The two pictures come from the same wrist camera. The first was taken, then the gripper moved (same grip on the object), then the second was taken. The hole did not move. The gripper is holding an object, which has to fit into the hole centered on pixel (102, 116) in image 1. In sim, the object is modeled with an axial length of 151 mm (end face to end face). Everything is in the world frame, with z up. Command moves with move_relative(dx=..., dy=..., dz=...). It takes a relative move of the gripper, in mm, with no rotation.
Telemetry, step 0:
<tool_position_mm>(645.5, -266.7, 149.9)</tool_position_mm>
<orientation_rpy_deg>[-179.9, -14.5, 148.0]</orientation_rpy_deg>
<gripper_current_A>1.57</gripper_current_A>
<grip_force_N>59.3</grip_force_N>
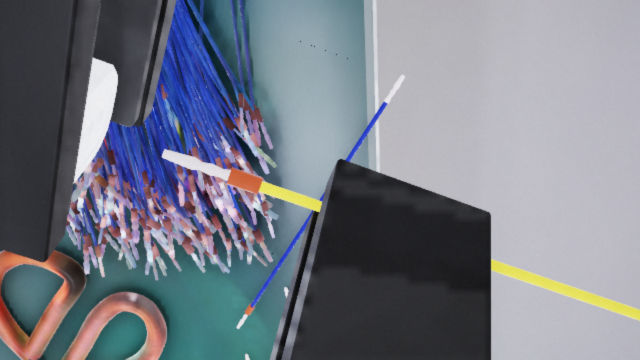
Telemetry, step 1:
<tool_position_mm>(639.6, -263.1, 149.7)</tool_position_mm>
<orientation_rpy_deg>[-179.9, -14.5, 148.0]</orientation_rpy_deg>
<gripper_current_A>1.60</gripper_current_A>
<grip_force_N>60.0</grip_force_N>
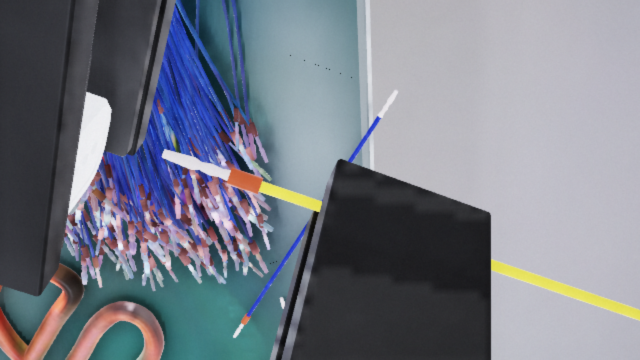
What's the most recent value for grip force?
60.0 N
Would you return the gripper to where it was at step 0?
move_relative(dx=5.9, dy=-3.6, dz=0.2)
